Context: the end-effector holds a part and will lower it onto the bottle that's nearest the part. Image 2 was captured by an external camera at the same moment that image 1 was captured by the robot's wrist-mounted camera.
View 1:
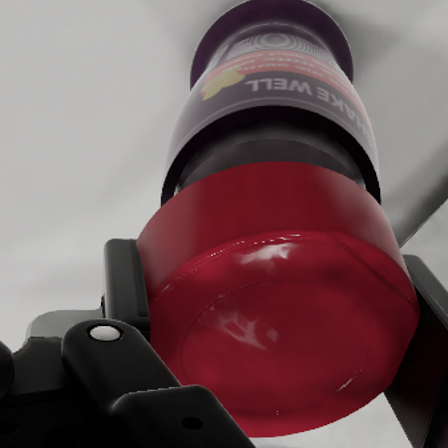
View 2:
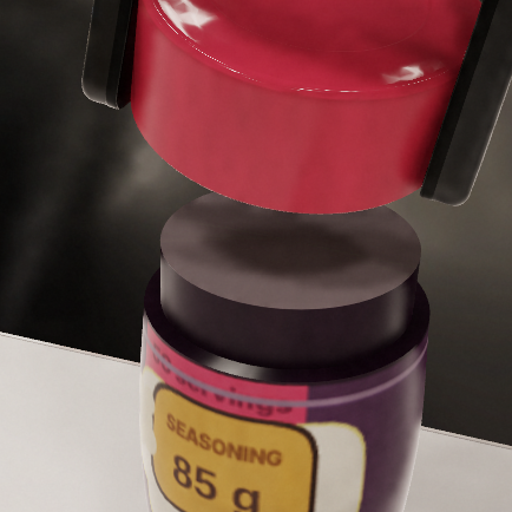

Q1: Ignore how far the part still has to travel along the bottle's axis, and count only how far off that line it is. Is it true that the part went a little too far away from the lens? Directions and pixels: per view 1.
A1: No
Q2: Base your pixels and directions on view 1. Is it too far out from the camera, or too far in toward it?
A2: Too far in toward the camera, 2.7 mm.
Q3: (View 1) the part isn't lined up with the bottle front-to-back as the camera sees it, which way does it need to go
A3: back, away from the camera
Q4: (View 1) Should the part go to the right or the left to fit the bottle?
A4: It should go to the right.
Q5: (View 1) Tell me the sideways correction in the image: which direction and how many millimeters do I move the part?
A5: Right, 1.4 mm
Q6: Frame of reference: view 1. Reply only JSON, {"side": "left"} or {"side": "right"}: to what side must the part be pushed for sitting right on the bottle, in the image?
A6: {"side": "right"}
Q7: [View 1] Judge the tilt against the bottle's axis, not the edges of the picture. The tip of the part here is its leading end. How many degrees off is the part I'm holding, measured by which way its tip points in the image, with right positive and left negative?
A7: -8°
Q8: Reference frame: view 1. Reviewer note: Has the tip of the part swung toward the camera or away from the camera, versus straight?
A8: The tip has swung 12° toward the camera.
